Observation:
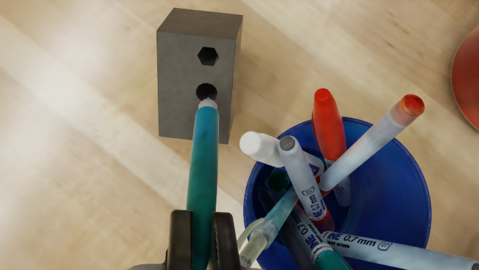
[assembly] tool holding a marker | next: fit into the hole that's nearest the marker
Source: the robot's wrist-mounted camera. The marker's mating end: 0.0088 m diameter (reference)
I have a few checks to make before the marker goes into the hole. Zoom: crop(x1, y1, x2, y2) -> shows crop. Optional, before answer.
crop(160, 50, 260, 150)
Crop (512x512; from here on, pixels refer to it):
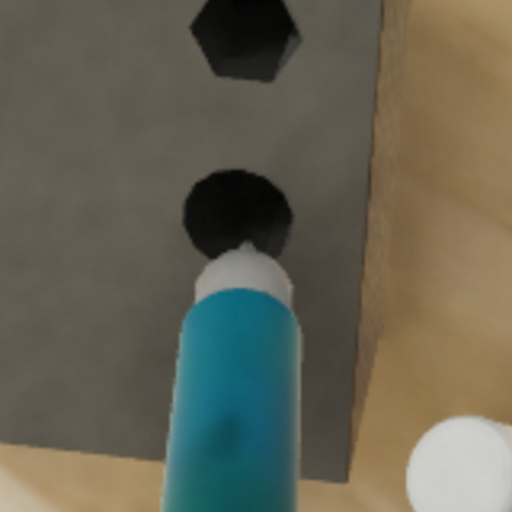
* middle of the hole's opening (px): (238, 219)

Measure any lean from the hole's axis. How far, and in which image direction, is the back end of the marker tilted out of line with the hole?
8° to the right
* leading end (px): (247, 245)
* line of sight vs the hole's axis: 28 deg

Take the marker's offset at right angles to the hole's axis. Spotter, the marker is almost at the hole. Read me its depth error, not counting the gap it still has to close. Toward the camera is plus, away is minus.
+0.6 mm

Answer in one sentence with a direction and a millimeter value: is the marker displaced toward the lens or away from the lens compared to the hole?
It is displaced 0.6 mm toward the lens.
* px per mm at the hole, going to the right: 10.6
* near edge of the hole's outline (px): (254, 172)
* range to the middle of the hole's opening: 22.0 cm
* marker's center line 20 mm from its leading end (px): (239, 371)
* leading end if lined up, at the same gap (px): (229, 244)
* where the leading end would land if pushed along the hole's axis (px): (256, 220)
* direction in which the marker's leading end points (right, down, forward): [-0.02, -0.61, 0.79]

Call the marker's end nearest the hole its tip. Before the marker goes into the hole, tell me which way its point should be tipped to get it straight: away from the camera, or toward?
Away

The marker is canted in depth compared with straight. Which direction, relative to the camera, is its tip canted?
Toward the camera
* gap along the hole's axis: 5.2 mm
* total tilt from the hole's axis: 9 deg
